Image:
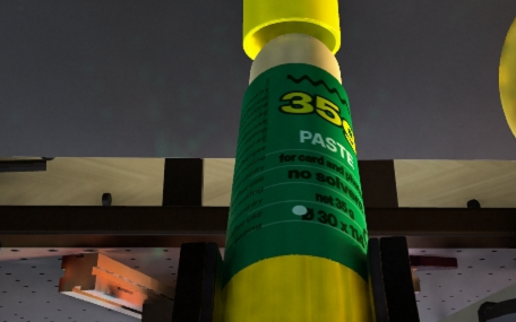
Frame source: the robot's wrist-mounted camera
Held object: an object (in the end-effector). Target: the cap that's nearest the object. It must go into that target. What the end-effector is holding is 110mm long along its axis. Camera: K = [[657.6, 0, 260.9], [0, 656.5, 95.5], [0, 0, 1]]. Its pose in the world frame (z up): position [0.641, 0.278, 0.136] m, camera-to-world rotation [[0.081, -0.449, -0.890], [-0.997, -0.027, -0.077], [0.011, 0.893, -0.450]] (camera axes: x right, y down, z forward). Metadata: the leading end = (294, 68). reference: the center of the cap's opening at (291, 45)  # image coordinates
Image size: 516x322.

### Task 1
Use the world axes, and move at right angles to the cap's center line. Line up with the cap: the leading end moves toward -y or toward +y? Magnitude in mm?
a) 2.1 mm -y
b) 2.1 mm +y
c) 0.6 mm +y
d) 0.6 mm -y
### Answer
c
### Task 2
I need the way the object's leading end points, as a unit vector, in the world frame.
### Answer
[-0.52, -0.09, -0.85]
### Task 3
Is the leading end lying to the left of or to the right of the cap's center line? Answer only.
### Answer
right
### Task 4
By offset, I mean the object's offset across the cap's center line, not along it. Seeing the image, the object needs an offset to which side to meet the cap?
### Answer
The left
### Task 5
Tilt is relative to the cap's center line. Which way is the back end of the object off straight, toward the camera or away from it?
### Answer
Toward the camera, by 32°.
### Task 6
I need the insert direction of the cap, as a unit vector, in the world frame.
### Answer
[0.00, 0.00, -1.00]
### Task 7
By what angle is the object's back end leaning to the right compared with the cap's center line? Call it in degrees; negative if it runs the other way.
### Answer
-1
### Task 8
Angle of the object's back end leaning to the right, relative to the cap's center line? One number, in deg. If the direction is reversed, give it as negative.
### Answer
-1
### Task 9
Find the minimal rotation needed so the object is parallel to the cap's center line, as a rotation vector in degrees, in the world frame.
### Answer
[5, -32, 0]
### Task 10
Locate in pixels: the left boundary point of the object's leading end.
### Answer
(254, 69)
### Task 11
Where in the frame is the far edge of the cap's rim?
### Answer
(292, 66)
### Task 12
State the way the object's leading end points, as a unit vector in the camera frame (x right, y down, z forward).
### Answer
[0.04, -0.52, 0.85]
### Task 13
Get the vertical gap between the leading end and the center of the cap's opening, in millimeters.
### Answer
8.6 mm
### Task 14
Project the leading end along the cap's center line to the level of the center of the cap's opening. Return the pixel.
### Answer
(293, 44)
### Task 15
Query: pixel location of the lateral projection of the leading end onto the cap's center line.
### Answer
(292, 69)
